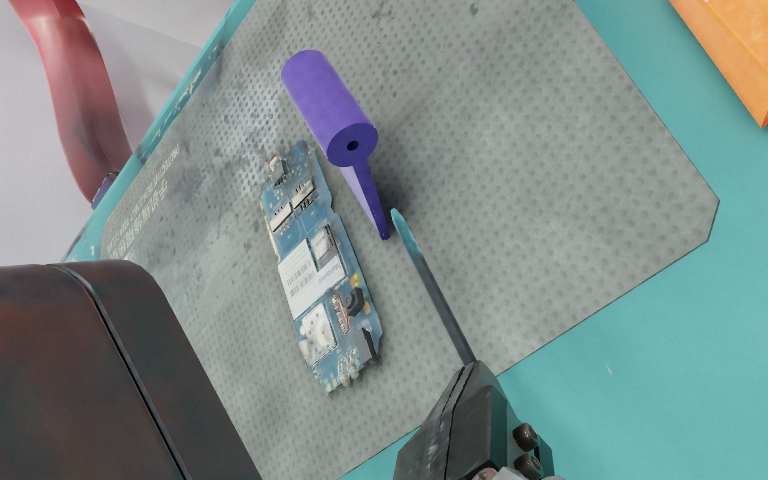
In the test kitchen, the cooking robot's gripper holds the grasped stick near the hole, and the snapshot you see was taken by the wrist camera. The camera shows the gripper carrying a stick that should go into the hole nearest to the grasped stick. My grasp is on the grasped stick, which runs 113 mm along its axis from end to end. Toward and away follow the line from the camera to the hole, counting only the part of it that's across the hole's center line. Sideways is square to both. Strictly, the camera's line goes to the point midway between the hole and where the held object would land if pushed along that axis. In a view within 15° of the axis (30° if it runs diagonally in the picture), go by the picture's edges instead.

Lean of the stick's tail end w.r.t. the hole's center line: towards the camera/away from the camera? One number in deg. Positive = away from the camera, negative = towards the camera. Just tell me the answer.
-4
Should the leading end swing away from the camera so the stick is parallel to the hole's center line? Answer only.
no
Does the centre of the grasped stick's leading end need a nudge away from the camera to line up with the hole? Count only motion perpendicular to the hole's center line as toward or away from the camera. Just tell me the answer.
no
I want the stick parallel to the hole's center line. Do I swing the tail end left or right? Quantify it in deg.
right, 5°
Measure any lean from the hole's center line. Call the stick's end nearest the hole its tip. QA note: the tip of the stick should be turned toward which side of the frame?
Left
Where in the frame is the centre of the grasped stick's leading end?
x=393, y=210
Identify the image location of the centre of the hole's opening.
x=352, y=145
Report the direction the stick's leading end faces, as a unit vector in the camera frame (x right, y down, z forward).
[-0.34, -0.72, 0.61]
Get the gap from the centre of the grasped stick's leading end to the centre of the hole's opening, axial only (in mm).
26.8 mm
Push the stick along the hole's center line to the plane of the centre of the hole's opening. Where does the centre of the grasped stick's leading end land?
x=359, y=157
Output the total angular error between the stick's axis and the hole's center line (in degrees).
6°
